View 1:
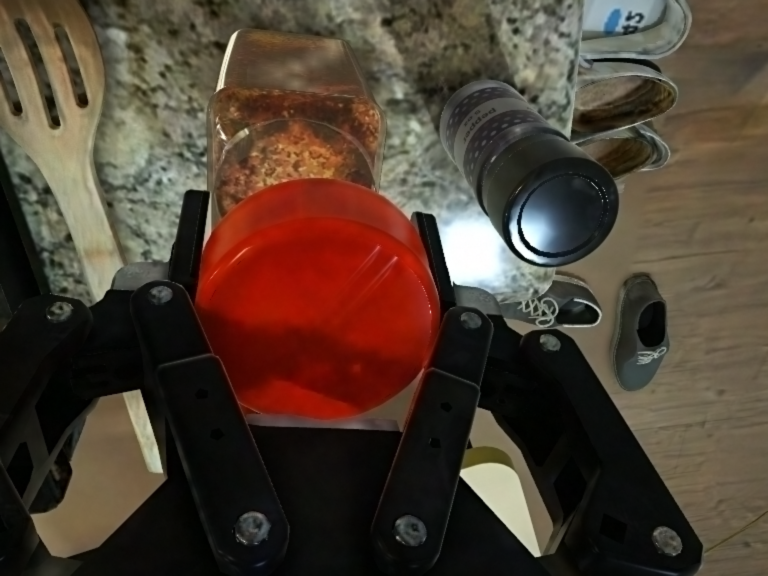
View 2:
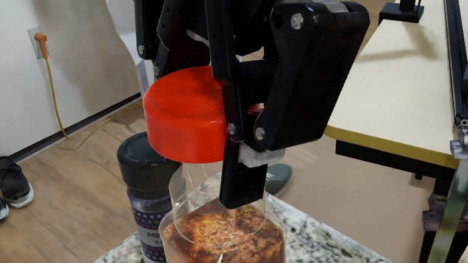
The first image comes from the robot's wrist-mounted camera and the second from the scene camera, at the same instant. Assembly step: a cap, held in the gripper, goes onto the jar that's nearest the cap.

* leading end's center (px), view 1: [315, 282]
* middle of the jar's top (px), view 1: [297, 228]
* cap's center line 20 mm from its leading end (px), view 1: [319, 329]
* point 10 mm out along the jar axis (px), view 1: [297, 244]
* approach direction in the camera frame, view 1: [-0.13, -0.51, 0.85]
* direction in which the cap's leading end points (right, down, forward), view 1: [-0.13, -0.53, 0.84]
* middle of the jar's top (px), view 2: [216, 181]
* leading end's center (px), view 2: [205, 129]
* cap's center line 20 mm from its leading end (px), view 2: [201, 94]
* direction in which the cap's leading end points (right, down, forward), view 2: [0.06, 0.83, 0.56]
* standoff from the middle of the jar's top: 31.7 mm
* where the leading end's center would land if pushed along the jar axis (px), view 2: [211, 177]
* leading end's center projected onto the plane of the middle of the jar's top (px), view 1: [311, 228]

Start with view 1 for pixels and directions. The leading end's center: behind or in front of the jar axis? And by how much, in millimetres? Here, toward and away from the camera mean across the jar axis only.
0.0 mm

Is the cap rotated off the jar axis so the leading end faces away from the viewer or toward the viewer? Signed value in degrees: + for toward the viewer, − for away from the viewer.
1

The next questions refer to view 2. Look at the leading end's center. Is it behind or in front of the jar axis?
behind

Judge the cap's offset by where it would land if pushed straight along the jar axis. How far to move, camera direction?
3.3 mm toward the camera.
